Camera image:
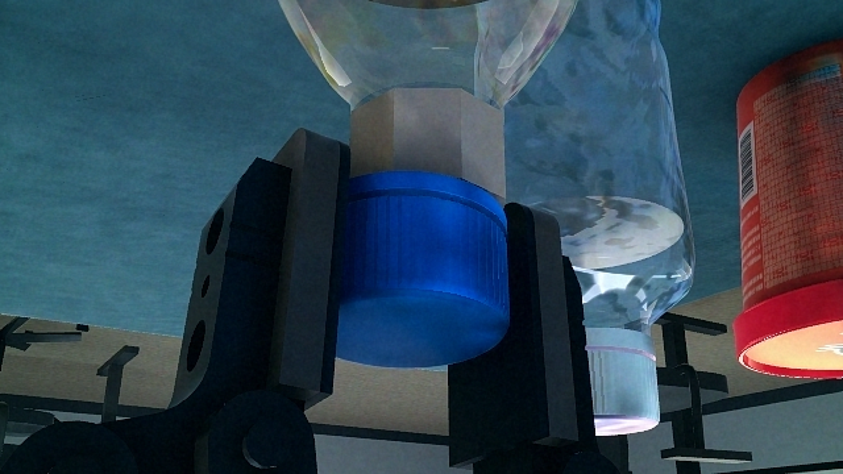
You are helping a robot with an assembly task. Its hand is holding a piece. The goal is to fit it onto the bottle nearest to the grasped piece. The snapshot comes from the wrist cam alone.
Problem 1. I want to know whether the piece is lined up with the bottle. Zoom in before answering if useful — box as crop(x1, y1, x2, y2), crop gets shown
crop(210, 100, 520, 410)
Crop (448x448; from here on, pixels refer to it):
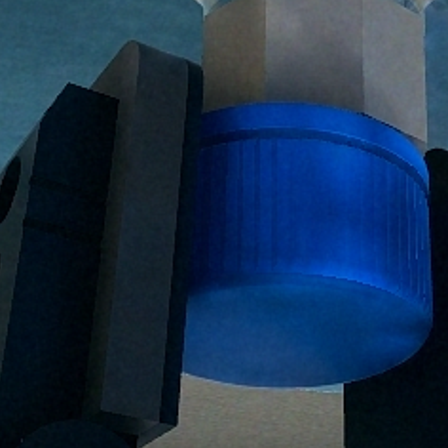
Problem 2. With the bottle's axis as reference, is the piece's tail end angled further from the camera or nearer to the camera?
Nearer
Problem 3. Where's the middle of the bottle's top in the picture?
(312, 160)
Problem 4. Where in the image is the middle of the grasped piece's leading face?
(282, 181)
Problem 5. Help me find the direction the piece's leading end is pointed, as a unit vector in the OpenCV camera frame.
[0.00, -0.87, 0.49]
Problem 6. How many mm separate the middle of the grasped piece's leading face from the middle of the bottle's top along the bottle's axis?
2.5 mm
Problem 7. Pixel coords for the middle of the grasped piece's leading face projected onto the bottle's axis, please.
(312, 183)
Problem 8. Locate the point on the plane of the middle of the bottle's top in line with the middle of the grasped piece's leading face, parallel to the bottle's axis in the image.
(282, 159)
